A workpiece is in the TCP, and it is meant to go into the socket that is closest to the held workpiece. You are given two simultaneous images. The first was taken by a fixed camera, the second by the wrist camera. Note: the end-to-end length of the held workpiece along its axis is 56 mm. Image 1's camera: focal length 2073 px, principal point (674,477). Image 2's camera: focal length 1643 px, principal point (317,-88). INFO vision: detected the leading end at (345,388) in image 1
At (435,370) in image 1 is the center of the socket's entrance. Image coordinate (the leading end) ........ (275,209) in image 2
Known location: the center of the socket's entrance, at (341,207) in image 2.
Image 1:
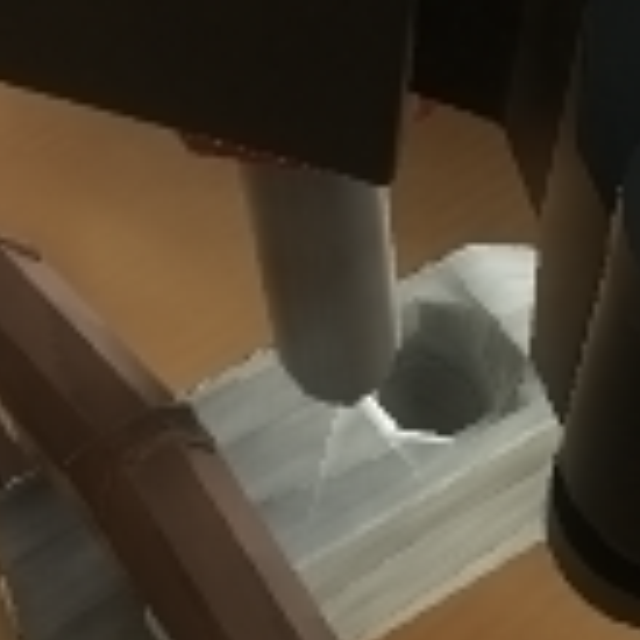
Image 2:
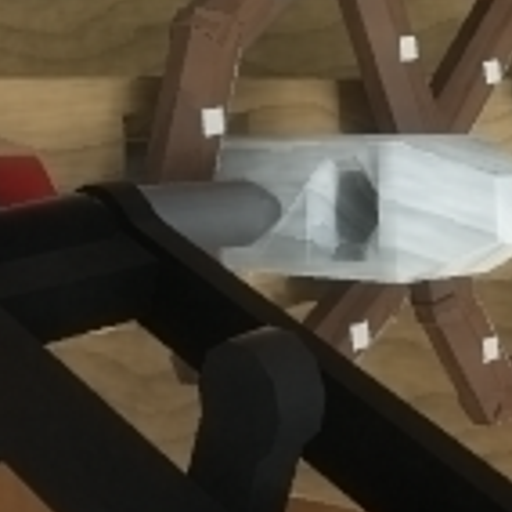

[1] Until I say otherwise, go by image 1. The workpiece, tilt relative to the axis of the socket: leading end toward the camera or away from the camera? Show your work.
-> Leading end at (345,388)
10 mm back along its center line: (329,281)
If it were straight, that would be at (340,271)
The difference has a component of 9.1 px toward the camera
At about 16.0 px/mm, that's 9.1 / 16.0 = 0.6 mm
Its back end leans asin(0.6 / 10) = 3° that way, so its leading end points away from the camera
So: Away

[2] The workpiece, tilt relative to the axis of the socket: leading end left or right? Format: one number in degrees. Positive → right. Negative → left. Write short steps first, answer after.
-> Leading end at (345,388)
10 mm back along its center line: (329,281)
If it were straight, that would be at (340,271)
The difference has a component of 11.0 px left
At about 20.52 px/mm, that's 11.0 / 20.52 = 0.5 mm
Its back end leans asin(0.5 / 10) = 3° that way, so its leading end points right
So: 3

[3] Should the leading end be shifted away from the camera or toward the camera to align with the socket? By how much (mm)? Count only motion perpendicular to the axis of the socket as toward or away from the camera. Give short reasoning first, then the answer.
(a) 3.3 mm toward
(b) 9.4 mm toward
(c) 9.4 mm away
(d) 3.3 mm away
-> Image 1: leading end at (345,388), socket at (435,370)
Image 2: leading end at (275,209), socket at (341,207)
Let g be the gap along the axis, d the offset away from image 1's camera, and s the offset to the right in image 1
s ≈ -4.9 mm
In image 1 it looks -1.1 mm out along the axis: 0.58 g + 0.81 d + 0.03 s = -1.1
In image 2 it looks 6.3 mm out along the axis: 0.7 g - 0.44 d - 0.56 s = 6.3
Solving: g = 3.0 mm, d = -3.3 mm
So: d
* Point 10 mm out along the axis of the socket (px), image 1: (437,257)
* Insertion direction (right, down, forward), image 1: [-0.11, 0.54, 0.83]
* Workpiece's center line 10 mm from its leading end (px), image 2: (189,216)
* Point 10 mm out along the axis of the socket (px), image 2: (263,213)
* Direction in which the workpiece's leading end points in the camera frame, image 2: [0.76, 0.04, 0.65]
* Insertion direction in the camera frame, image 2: [0.71, 0.07, 0.70]
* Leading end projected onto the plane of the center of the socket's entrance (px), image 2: (297,207)
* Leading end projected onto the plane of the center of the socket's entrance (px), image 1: (347,419)

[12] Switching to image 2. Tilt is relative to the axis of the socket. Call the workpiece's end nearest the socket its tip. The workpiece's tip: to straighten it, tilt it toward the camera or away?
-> Away, by 4°.

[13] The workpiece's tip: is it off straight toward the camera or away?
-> Toward, by 4°.
